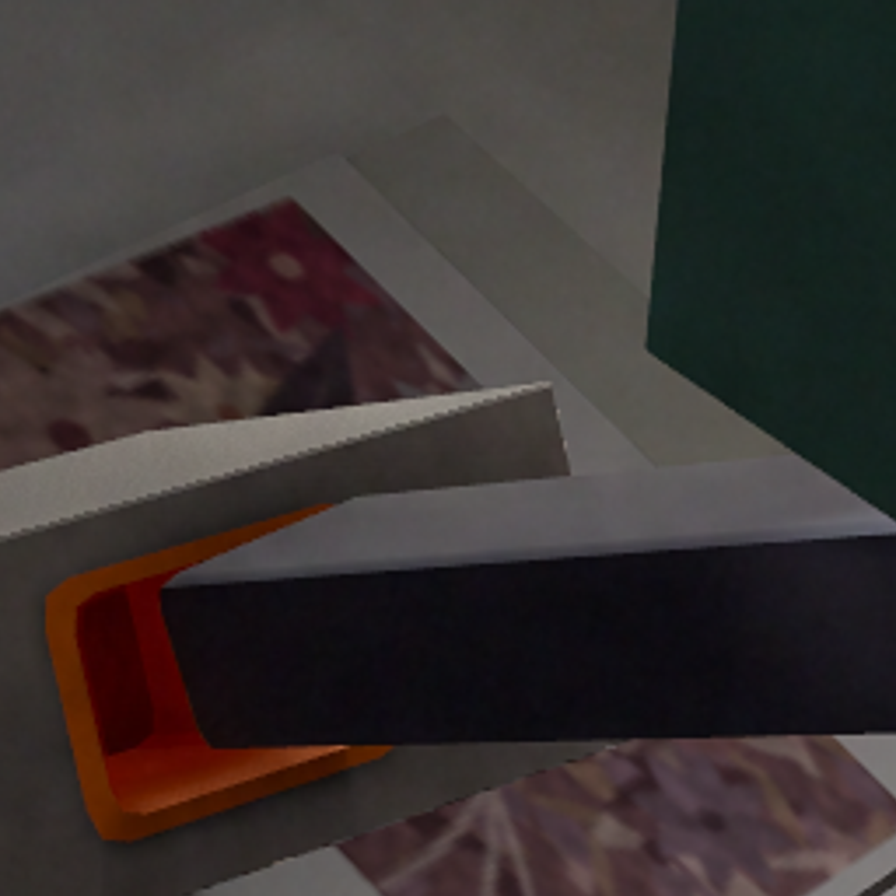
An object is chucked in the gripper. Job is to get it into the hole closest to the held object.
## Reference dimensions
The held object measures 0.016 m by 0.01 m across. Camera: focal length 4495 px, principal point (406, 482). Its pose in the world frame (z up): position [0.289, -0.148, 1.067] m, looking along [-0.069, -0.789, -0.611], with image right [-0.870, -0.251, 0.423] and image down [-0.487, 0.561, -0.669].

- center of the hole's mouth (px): (228, 669)
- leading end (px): (284, 621)
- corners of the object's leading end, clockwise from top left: (143, 583), (367, 488), (419, 658), (198, 759)
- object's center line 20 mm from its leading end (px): (511, 607)
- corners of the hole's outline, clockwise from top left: (66, 600), (335, 521), (382, 735), (117, 823)
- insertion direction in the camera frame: [-0.59, 0.06, 0.80]
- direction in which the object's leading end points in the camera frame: [-0.60, 0.06, 0.80]
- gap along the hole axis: 3.1 mm
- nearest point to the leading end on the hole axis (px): (260, 668)
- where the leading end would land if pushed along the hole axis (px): (252, 623)
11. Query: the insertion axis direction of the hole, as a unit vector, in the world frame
[0.43, -0.45, -0.78]
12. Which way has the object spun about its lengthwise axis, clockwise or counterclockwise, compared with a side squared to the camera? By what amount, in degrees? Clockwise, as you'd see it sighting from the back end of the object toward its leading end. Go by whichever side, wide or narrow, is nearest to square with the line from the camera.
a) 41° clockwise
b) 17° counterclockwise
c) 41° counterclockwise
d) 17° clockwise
b
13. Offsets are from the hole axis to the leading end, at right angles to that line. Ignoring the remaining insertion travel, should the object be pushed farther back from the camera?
No.
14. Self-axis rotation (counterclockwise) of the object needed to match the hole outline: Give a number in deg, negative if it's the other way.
-5
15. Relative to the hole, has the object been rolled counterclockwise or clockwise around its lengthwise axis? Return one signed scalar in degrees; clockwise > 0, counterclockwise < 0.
-5
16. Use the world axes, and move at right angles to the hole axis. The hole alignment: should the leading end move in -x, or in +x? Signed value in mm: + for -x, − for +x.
0.0
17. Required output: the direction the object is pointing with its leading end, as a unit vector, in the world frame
[0.44, -0.44, -0.78]
